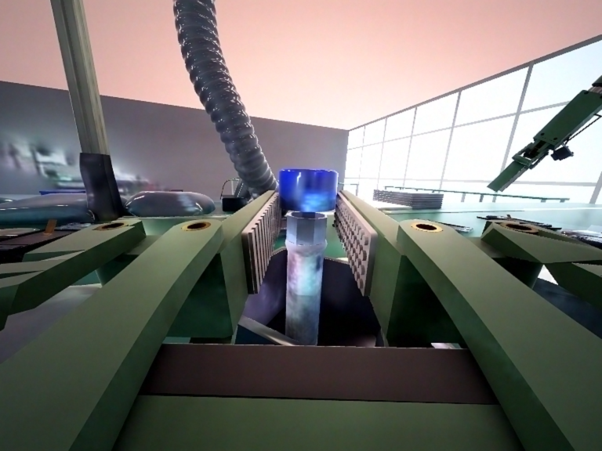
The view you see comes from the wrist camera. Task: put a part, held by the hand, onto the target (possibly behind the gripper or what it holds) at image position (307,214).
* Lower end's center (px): (307,206)
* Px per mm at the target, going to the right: 1.4
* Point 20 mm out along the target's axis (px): (309,185)
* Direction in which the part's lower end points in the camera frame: [-0.03, 0.97, 0.26]
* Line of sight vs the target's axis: 80°
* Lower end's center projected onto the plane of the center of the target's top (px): (306,219)
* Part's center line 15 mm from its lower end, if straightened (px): (308,181)
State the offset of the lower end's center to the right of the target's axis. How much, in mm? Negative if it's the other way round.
-0.6
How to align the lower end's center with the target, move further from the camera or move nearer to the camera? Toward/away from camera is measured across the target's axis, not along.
Further
